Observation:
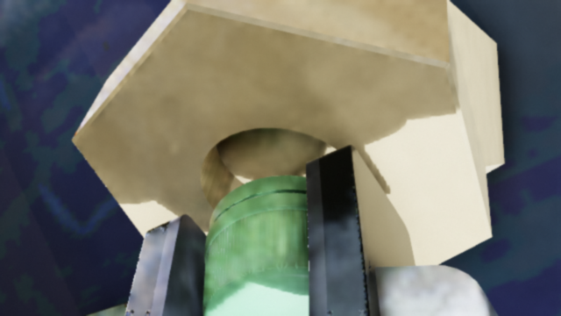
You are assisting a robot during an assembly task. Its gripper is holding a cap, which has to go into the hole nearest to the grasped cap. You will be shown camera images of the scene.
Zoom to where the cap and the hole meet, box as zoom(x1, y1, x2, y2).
zoom(110, 16, 410, 316)
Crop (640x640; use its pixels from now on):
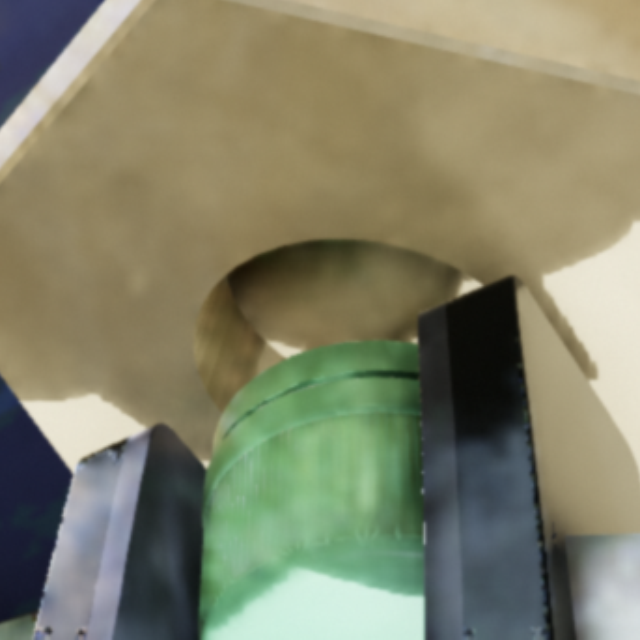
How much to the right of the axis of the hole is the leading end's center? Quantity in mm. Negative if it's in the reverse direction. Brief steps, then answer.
Leading end at (372, 451), hole at (364, 373)
Gap along the axis ≈ 8.0 mm
Pushed straight in, it lands at (387, 378)
Its miss has a component of 23.4 px to the right
Scale that way ≈ 12.04 px/mm
Offset = 23.4 / 12.04 = 1.9 mm
=> 1.9
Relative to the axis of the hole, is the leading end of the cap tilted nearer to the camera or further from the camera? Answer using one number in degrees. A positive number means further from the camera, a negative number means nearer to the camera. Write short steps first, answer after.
If it were straight, the cap would be seen about 50° from end-on
It's seen about 49° from end-on
Its rear end leans 50 - 49 = 1° nearer to the camera, so its leading end points further from the camera
=> 1
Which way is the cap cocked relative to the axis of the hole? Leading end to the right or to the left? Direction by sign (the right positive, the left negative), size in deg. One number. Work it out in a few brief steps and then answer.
Leading end at (372, 451)
10 mm back along its center line: (375, 554)
If it were straight, that would be at (351, 554)
The difference has a component of 24.4 px to the right
At about 13.57 px/mm, that's 24.4 / 13.57 = 1.8 mm
Its rear end leans asin(1.8 / 10) = 10° that way, so its leading end points to the left
=> -10
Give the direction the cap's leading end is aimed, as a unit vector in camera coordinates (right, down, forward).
[-0.02, -0.68, 0.73]
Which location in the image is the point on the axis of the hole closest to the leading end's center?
(348, 446)
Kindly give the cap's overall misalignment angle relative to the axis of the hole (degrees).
11°
